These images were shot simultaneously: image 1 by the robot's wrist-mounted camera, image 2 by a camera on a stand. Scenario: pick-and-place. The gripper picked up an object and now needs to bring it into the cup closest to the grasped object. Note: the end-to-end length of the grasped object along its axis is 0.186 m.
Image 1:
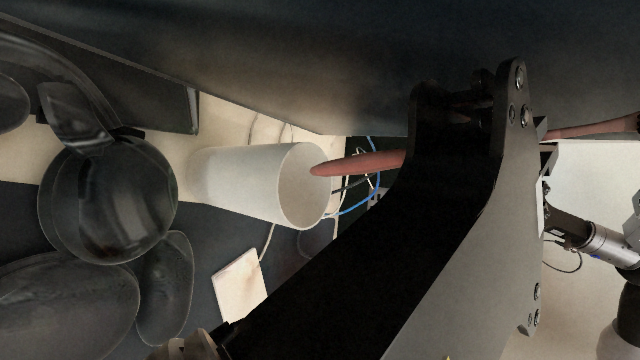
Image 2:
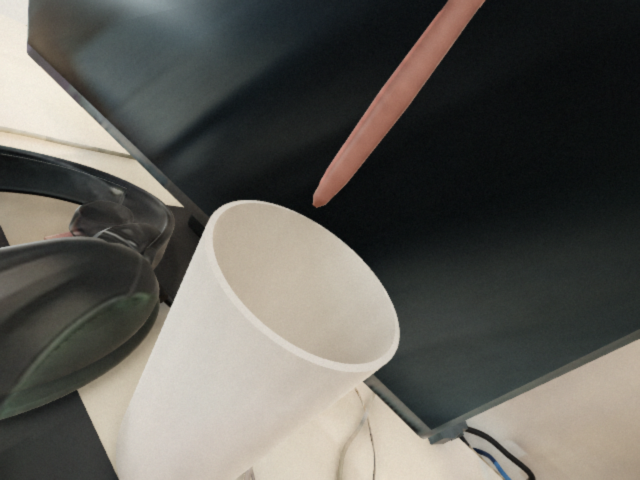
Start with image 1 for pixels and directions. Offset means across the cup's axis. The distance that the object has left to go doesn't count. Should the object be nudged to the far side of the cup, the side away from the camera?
Yes
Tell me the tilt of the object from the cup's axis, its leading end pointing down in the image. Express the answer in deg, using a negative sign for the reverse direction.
9
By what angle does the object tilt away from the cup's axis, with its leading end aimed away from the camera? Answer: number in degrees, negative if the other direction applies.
0
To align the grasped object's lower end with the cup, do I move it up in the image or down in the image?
Down
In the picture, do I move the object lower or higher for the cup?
Move it lower in the picture.
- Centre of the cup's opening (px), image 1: [307, 186]
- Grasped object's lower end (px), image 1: [310, 171]
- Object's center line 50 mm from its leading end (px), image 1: [370, 162]
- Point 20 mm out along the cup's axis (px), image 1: [327, 188]
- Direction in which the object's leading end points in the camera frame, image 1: [-0.81, 0.10, 0.58]
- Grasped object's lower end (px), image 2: [314, 205]
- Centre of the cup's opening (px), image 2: [314, 263]
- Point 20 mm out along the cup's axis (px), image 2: [347, 219]
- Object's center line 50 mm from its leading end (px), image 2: [401, 87]
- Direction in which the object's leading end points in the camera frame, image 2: [-0.60, 0.77, 0.23]
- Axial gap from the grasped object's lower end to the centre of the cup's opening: 13 mm
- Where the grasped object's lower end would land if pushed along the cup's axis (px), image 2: [298, 231]
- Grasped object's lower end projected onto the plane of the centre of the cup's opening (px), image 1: [297, 170]
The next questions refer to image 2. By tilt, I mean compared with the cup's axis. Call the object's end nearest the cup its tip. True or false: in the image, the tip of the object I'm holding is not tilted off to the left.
False
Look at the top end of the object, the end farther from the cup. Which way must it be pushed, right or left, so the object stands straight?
Left
